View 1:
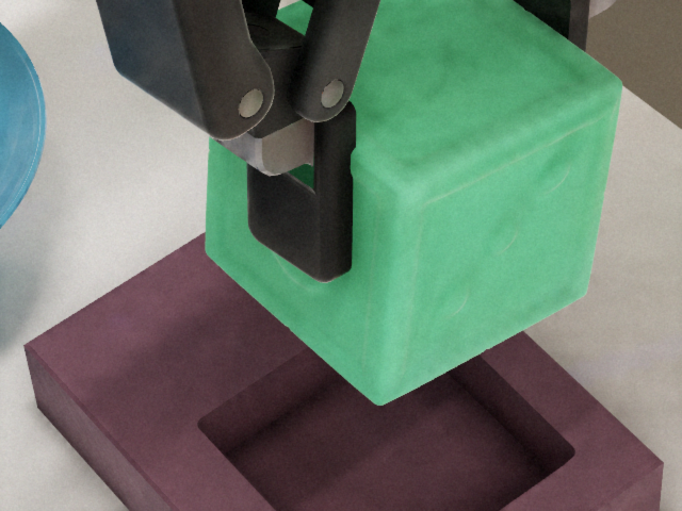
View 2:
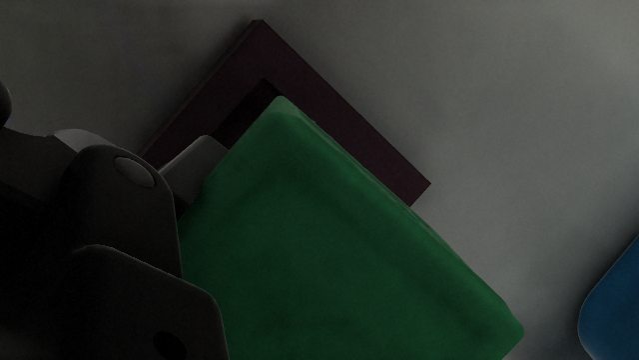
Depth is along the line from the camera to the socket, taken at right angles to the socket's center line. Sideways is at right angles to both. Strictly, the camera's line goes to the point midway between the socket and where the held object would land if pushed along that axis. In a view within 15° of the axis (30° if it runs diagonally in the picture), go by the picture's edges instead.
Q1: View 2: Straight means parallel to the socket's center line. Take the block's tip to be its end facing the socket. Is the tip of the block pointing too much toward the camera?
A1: No
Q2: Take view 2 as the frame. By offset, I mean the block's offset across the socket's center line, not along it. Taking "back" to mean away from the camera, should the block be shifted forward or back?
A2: back
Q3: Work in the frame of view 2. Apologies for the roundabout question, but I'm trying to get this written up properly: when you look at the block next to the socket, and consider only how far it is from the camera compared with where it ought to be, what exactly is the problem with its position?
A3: It's too close to the camera
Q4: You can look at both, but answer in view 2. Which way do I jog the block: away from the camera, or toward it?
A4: away
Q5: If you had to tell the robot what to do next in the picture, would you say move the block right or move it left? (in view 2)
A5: I'd say move it right.
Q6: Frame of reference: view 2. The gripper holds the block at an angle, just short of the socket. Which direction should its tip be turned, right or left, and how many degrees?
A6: Left, 8 degrees
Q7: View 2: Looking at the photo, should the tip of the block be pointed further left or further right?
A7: It should be pointed further left.
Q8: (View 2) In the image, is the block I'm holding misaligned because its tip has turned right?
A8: Yes
